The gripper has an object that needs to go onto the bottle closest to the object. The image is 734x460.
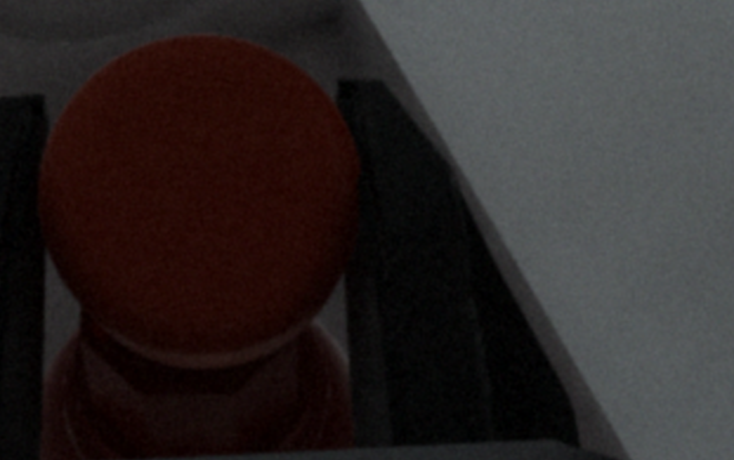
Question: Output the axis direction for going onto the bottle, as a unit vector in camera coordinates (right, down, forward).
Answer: [0.03, 0.63, 0.78]
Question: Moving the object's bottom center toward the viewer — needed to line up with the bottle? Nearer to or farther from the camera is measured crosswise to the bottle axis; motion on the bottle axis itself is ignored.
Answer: yes
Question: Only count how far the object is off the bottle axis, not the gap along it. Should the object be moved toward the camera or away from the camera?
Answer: toward the camera
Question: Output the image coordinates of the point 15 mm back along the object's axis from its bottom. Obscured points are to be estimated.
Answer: (200,195)
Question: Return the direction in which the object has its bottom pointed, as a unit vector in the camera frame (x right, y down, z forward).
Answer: [0.02, 0.26, 0.96]
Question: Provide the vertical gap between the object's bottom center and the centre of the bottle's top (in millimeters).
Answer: 10
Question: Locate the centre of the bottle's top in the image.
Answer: (189,294)
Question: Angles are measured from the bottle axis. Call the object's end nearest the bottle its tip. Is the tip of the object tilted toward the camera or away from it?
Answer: away
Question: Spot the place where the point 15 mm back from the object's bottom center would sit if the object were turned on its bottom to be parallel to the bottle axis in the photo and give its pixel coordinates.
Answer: (198,135)
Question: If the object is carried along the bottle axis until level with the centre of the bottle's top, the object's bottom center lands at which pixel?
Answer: (206,269)
